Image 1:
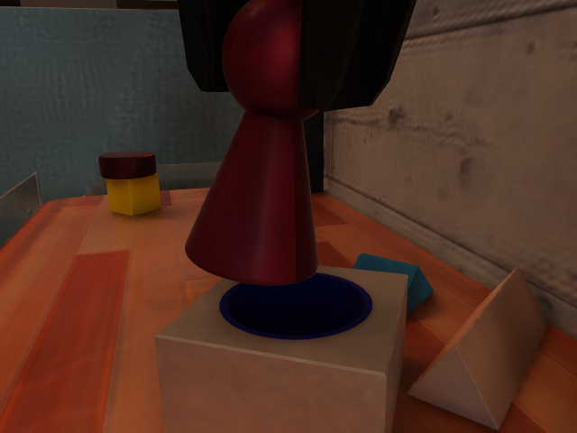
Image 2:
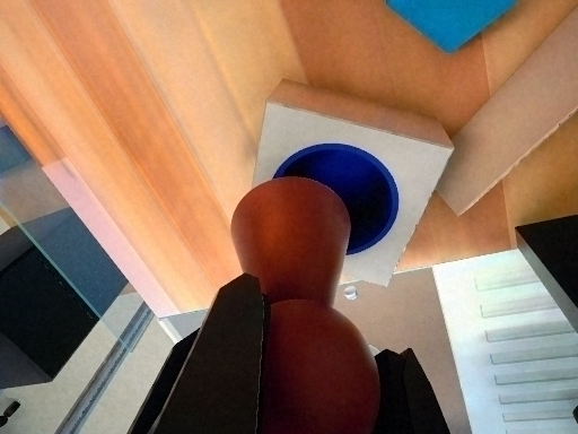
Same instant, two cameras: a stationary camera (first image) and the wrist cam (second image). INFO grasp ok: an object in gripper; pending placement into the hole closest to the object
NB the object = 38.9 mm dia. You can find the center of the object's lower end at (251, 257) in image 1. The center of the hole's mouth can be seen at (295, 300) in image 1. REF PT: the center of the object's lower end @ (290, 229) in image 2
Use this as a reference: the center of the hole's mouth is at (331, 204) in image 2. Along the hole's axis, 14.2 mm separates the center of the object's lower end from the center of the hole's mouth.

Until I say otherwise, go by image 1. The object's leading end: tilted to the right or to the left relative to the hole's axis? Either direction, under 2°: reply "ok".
left
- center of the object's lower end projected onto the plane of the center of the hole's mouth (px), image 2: (296, 207)
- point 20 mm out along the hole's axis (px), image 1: (294, 237)
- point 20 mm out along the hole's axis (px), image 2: (327, 237)
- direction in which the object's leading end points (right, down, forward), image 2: [-0.03, -0.53, 0.85]
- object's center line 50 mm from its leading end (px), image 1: (280, 82)

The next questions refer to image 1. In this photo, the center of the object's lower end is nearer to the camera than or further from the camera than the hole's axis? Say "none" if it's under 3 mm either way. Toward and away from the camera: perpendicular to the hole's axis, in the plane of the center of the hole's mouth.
none
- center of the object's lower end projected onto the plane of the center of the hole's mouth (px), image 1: (253, 301)
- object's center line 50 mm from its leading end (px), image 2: (298, 358)

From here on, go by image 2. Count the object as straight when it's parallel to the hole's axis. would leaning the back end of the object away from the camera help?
yes

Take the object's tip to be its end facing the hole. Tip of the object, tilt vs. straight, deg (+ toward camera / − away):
-2°
